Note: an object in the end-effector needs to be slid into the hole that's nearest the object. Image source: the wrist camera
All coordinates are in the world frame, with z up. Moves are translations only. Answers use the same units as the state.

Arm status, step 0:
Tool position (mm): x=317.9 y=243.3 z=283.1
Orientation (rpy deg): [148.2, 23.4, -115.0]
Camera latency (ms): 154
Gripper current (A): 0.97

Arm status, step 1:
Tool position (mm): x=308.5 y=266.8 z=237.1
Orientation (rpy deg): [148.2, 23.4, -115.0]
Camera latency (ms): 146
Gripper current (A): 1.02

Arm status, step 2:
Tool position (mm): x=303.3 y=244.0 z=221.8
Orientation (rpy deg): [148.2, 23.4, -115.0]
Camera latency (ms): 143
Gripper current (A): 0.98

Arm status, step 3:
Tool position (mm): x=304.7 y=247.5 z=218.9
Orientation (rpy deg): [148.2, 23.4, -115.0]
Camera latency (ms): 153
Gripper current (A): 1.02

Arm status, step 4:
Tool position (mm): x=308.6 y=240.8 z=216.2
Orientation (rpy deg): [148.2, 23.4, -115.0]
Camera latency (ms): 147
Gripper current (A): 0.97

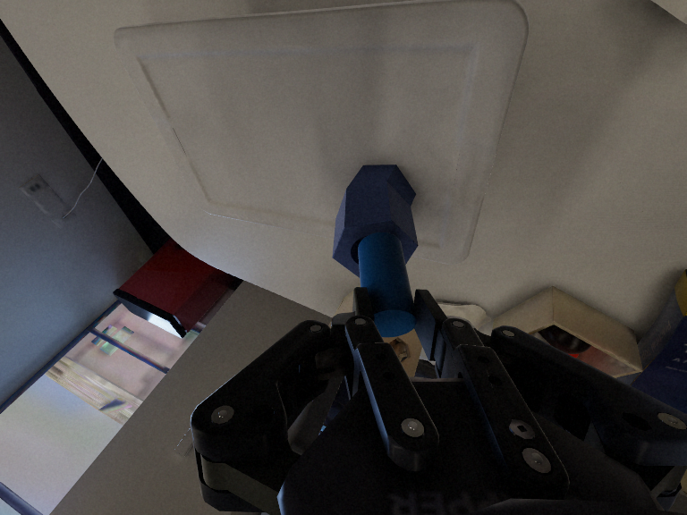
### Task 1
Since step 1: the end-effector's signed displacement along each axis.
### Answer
x=0.1 y=-26.0 z=-20.9
